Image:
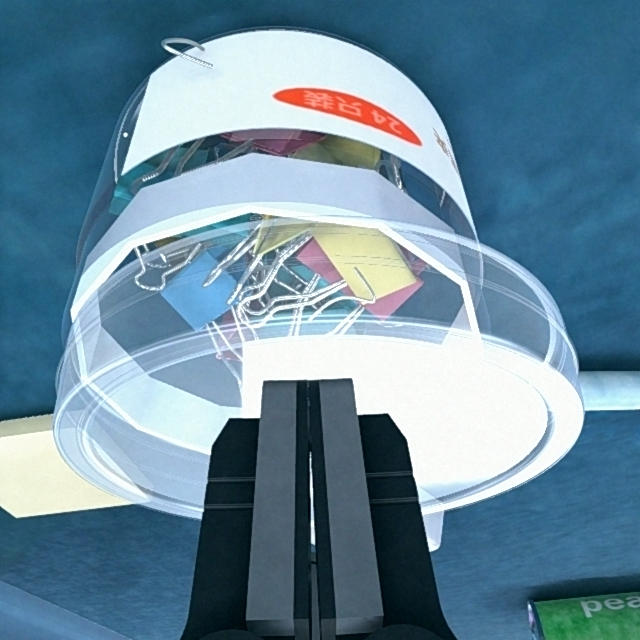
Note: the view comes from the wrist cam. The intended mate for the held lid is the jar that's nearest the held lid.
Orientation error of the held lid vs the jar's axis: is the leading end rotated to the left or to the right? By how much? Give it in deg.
0°
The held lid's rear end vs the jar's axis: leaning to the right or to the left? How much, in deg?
0°
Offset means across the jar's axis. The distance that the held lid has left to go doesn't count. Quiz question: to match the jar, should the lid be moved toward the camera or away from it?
Away from it
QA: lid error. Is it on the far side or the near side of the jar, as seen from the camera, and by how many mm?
Near side, 6 mm
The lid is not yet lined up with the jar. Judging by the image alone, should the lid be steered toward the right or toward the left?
Toward the left
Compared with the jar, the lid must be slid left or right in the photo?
Left
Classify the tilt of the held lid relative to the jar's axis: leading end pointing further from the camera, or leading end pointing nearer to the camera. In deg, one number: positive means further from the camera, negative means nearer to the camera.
-7
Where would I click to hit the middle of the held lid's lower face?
(317, 375)
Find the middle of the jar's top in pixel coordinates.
(280, 365)
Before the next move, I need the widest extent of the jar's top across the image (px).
410
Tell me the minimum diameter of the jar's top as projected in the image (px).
249
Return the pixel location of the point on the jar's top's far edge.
(284, 462)
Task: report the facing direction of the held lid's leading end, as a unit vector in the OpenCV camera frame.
[-0.03, -0.83, 0.55]
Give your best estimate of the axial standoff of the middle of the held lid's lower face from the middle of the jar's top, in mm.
7
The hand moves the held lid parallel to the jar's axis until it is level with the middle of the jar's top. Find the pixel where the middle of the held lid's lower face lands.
(316, 348)
